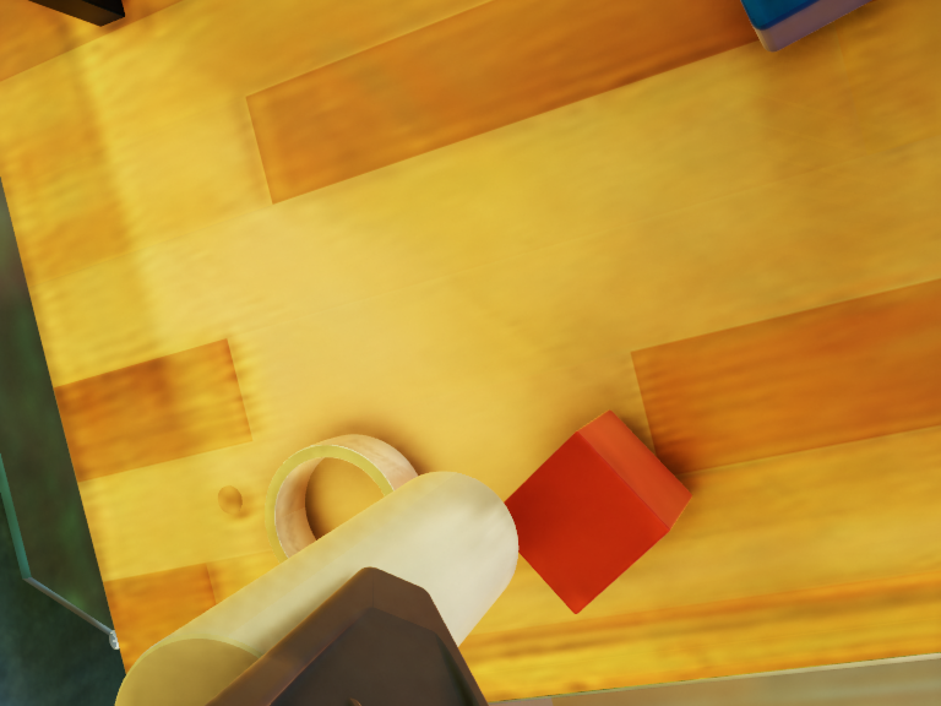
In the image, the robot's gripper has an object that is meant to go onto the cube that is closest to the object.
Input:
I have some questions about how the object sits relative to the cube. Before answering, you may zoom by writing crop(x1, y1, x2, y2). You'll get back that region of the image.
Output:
crop(230, 146, 790, 706)
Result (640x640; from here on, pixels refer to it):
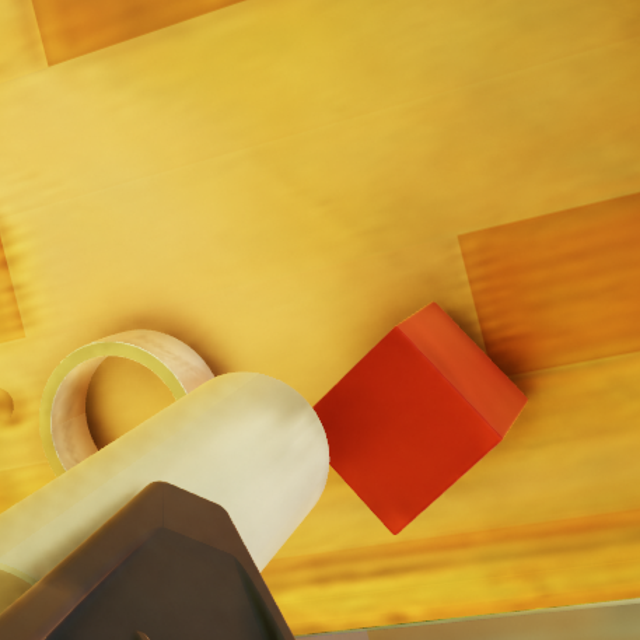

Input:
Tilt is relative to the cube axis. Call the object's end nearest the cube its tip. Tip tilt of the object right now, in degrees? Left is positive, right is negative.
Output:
+4°

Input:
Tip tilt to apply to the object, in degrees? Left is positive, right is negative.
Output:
-4°

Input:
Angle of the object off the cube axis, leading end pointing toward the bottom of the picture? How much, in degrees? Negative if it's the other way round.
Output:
-1

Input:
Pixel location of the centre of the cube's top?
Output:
x=394, y=432

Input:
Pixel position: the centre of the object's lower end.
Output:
x=251, y=451

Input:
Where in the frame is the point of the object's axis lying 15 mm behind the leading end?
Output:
x=222, y=477

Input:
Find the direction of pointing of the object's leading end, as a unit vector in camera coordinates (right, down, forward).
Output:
[0.29, -0.11, 0.95]

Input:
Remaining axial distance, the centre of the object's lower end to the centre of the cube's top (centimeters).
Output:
2.1 cm

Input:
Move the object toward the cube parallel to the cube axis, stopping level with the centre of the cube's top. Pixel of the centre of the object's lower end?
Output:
x=292, y=423

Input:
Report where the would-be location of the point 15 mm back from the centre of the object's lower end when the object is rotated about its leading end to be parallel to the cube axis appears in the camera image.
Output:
x=215, y=475
